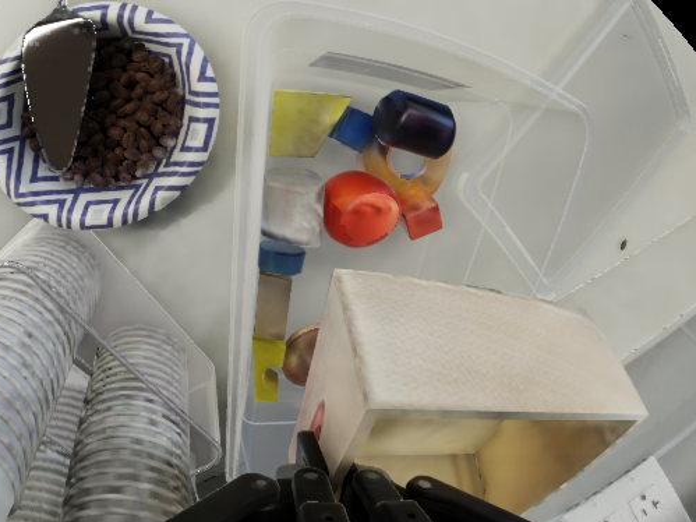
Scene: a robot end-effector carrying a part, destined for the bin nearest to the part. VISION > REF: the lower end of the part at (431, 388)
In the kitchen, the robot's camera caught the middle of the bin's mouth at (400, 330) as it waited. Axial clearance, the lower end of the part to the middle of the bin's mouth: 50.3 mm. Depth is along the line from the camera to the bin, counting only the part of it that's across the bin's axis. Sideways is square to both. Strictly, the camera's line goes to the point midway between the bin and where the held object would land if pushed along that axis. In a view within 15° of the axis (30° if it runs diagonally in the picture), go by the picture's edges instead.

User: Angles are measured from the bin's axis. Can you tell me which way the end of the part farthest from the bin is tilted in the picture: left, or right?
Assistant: Left
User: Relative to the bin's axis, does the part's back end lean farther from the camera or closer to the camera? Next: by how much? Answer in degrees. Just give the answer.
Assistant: 3 degrees farther
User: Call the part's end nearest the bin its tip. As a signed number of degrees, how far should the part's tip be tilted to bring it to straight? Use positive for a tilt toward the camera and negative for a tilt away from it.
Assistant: -3°
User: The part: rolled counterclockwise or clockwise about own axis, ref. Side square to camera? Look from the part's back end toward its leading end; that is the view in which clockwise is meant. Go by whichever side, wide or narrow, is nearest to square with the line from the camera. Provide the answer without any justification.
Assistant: Clockwise
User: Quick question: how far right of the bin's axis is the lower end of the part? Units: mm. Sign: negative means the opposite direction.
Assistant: -2
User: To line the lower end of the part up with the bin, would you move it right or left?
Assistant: Right
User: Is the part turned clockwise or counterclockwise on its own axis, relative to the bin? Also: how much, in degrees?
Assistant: 1 degree counterclockwise
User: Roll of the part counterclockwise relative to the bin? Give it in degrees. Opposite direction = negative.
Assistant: 1
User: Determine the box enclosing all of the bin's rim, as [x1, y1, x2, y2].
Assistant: [235, 12, 591, 486]
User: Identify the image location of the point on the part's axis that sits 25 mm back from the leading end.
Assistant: (444, 430)
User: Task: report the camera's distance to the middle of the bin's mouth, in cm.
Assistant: 24.6 cm
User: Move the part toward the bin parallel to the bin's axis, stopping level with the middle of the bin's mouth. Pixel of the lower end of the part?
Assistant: (396, 330)
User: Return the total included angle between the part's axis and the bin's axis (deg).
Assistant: 10
